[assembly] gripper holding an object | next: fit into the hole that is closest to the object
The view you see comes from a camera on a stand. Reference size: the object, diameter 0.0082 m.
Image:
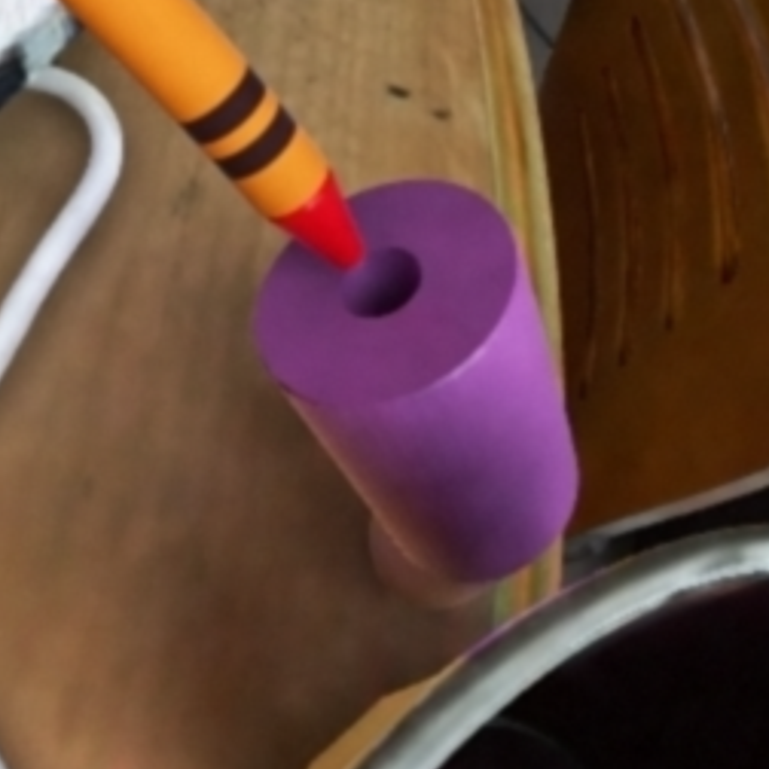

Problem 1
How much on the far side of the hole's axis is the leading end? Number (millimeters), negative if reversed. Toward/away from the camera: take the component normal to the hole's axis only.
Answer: +2.3
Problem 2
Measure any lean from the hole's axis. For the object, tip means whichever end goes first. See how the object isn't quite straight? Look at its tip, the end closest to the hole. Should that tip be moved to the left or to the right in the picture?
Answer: Left
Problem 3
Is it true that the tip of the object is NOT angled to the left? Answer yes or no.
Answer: yes
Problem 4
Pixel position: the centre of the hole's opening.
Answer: (380, 281)
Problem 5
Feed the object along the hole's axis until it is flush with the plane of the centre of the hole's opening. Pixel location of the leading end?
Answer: (361, 274)
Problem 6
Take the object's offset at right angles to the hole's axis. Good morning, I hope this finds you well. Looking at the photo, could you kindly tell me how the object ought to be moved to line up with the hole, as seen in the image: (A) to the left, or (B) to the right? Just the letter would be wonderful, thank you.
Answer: B
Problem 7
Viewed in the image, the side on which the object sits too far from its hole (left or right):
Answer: Left
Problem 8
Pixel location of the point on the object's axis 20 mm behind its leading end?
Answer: (235, 119)
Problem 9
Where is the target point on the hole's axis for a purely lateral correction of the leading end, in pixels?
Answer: (372, 266)
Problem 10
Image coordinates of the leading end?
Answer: (352, 259)
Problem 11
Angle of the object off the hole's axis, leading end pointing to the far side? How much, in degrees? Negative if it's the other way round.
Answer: -6
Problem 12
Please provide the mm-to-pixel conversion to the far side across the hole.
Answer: 7.1
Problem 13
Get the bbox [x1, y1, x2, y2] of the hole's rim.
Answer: [339, 247, 422, 318]
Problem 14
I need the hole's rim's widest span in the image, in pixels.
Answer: 88
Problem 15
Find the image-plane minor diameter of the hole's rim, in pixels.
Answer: 63
